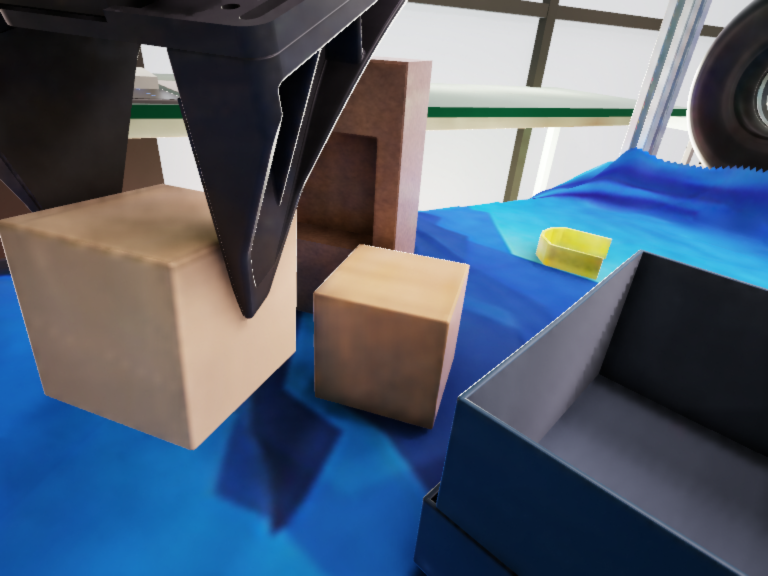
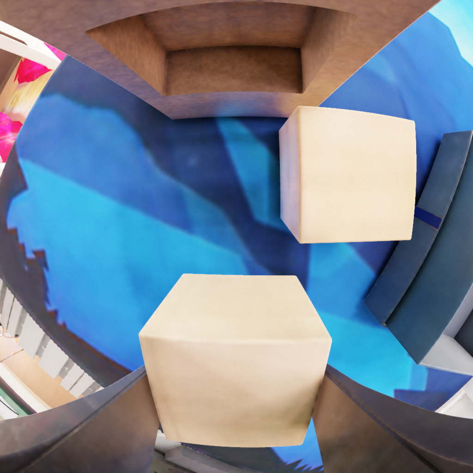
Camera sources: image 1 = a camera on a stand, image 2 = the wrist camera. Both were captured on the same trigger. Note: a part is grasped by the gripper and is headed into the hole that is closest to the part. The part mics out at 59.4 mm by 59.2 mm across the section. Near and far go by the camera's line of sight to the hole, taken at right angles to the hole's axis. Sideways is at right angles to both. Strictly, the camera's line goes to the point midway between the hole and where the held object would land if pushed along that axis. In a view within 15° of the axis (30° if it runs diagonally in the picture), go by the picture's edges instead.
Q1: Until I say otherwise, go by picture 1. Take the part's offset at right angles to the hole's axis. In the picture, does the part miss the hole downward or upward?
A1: It misses downward in the picture.
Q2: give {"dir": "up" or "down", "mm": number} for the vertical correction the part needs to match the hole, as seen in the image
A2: {"dir": "up", "mm": 9.4}
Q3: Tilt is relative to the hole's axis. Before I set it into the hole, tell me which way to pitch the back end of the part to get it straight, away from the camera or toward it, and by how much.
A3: Away from the camera by 2°
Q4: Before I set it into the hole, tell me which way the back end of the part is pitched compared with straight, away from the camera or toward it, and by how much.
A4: Toward the camera by 2°
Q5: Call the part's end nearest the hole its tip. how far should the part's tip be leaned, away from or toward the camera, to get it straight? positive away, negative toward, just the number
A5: -2°
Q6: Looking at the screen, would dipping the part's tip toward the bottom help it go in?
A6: No
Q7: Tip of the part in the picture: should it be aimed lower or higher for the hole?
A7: higher
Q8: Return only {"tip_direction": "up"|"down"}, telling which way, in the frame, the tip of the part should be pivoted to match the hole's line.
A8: {"tip_direction": "up"}
